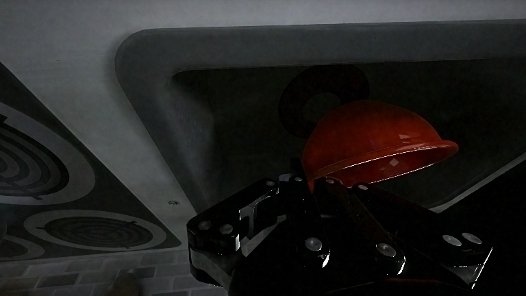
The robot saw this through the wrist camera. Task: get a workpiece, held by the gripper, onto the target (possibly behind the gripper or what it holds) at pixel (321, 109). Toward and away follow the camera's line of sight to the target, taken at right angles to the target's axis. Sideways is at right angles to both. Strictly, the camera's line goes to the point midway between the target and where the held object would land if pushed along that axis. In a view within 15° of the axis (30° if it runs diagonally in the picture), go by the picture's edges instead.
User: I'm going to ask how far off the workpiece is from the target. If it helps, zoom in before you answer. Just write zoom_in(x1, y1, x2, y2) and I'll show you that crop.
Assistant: zoom_in(240, 20, 450, 230)
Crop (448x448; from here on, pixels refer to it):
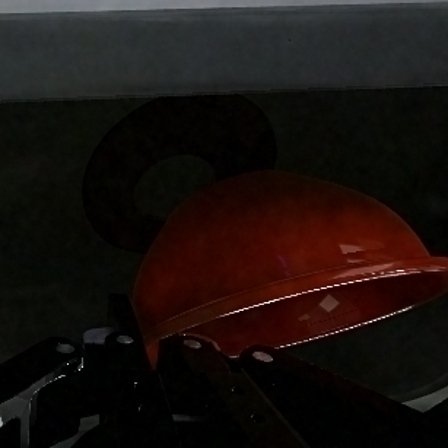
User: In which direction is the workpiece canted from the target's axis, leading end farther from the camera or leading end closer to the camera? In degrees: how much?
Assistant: closer, 18.3°
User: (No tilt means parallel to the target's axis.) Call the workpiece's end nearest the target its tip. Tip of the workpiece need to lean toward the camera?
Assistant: No
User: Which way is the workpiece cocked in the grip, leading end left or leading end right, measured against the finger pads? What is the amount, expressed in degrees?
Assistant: left, 12.0°
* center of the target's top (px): (174, 190)
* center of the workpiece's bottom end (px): (228, 207)
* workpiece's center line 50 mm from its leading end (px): (272, 322)
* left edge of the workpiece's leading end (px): (166, 230)
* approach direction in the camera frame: [-0.08, -0.75, 0.66]
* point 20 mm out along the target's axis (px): (187, 220)
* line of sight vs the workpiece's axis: 65.8°
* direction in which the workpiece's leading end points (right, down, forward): [-0.16, -0.91, 0.38]
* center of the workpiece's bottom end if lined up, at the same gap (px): (187, 220)
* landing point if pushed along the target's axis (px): (212, 177)
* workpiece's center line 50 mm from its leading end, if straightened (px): (280, 303)
